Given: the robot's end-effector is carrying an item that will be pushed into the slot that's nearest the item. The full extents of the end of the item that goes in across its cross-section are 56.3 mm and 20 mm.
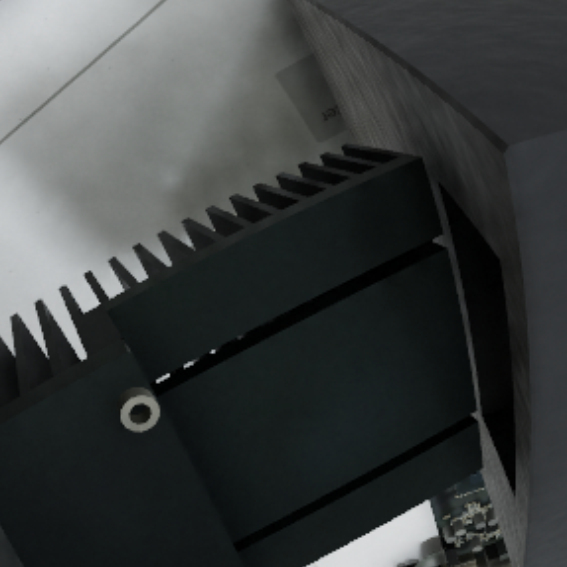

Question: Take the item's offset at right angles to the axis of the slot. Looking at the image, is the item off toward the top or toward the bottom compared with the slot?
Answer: It's off toward the top of the image.
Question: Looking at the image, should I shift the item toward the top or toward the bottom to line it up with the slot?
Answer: Shift it toward the bottom of the image.
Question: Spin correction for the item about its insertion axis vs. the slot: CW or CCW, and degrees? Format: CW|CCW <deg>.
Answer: CW 13
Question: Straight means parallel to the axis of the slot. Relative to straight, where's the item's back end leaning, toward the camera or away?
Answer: It's leaning toward the camera.
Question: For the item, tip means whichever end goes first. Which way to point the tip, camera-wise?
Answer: Toward the camera.
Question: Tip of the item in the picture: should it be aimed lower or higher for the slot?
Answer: lower
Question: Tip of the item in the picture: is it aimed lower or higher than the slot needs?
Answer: higher
